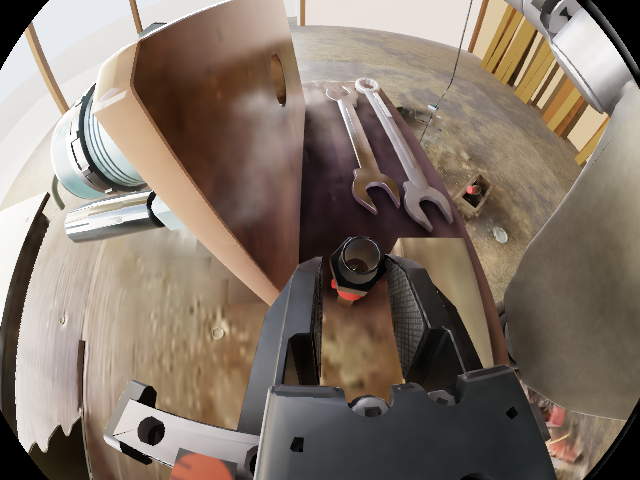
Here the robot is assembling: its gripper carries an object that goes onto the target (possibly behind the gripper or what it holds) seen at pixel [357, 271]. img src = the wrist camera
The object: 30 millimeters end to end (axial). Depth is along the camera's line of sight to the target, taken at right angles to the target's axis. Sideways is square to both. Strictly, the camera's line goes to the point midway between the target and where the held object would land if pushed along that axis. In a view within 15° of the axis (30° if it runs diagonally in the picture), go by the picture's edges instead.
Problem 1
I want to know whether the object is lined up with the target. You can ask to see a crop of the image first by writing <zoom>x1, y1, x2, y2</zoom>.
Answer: <zoom>300, 220, 400, 320</zoom>
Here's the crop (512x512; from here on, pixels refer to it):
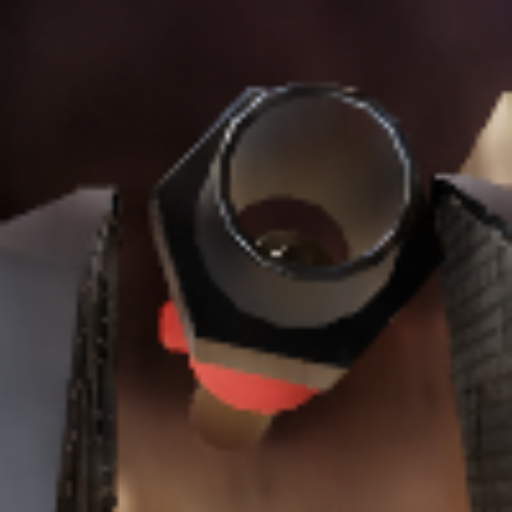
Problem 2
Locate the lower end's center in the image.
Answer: (283, 263)
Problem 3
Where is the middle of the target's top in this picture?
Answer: (293, 264)
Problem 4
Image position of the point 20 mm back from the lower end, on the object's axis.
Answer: (304, 212)
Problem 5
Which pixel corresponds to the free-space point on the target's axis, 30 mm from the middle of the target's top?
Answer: (354, 117)
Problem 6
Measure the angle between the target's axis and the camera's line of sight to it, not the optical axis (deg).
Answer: 26
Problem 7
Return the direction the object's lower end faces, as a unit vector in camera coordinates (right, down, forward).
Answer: [0.05, 0.32, 0.95]
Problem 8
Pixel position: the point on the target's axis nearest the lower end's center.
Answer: (311, 221)
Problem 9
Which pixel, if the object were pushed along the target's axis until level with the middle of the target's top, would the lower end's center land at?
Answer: (266, 304)
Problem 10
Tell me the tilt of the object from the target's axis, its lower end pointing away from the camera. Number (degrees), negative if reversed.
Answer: 13
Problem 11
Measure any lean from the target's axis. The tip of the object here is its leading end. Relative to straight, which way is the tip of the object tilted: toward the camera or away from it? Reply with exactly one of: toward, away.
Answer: away
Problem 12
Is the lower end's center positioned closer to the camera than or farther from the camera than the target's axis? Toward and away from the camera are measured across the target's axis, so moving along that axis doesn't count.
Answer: closer
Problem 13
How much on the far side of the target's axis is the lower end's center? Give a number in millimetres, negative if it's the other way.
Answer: -5.2
